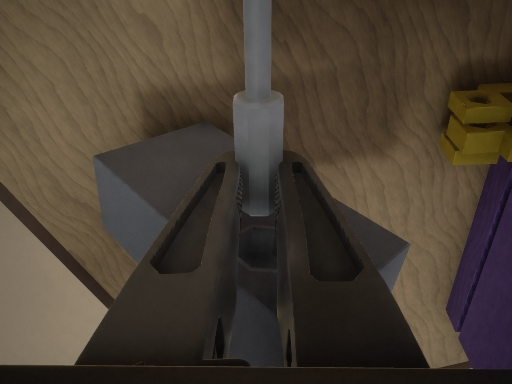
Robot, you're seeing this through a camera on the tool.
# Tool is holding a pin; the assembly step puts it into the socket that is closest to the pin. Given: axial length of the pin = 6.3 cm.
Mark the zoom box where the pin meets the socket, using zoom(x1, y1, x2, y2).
zoom(150, 80, 420, 350)
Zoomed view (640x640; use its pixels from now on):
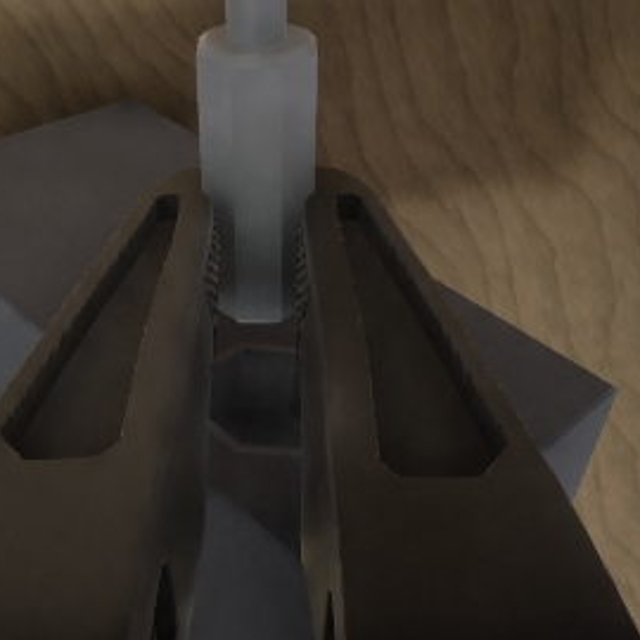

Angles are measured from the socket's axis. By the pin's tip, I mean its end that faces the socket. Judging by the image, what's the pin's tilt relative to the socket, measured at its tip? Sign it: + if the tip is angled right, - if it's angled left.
6°

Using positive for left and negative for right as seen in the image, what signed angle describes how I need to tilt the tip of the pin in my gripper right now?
6°

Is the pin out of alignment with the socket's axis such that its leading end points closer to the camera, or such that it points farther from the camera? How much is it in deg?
2° closer

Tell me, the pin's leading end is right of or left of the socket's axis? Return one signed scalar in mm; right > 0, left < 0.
-3

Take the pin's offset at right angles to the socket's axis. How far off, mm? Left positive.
3 mm

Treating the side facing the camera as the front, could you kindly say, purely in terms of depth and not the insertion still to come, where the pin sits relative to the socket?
Behind it
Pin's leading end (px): x=259, y=297
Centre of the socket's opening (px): x=270, y=396
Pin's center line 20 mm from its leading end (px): x=258, y=143
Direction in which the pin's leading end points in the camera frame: [0.01, 0.84, 0.54]
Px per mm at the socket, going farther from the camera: 5.7
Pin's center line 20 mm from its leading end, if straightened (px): x=278, y=147
